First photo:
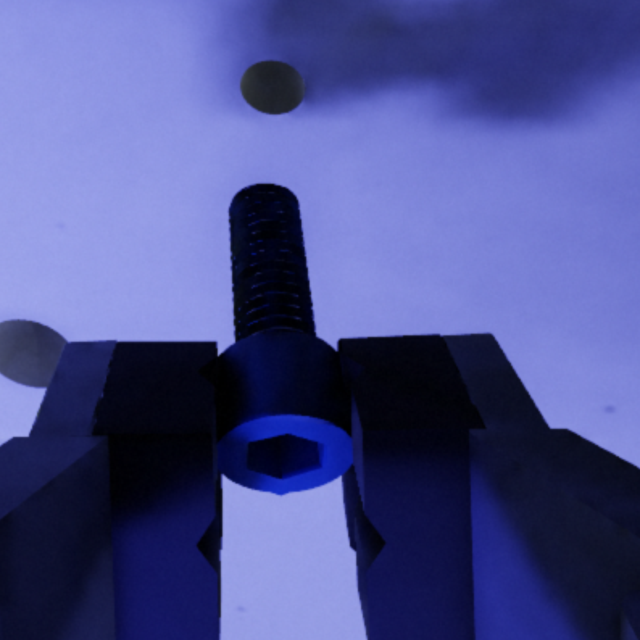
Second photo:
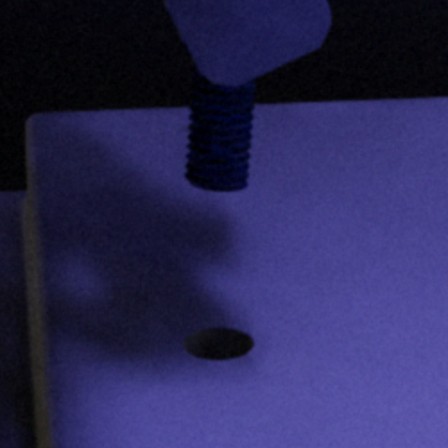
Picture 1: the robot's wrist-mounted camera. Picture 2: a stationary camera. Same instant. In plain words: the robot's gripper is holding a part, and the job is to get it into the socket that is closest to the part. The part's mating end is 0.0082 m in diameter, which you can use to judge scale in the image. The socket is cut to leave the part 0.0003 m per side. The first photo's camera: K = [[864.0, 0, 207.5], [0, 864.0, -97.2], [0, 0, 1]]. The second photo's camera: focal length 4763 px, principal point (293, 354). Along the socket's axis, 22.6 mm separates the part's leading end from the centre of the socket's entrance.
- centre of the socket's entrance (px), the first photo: (272, 88)
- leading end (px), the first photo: (263, 204)
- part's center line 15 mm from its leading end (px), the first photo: (272, 322)
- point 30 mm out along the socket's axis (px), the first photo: (252, 252)
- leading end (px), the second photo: (215, 182)
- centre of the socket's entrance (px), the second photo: (218, 343)
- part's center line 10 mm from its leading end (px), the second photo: (222, 107)
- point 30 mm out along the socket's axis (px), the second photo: (215, 132)
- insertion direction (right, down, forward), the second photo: [0.01, 0.89, 0.46]
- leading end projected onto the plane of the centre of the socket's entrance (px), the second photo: (218, 341)
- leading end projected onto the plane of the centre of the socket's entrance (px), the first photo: (276, 88)

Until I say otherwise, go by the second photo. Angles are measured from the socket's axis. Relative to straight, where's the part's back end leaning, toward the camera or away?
It's leaning away from the camera.

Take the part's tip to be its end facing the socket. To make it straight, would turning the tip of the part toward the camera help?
No

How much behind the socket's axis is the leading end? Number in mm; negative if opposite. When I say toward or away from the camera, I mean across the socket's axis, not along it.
0.6

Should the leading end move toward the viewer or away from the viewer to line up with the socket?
toward

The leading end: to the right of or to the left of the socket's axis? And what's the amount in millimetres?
0.0 mm

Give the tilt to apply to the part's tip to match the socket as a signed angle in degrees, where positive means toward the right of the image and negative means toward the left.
+5°
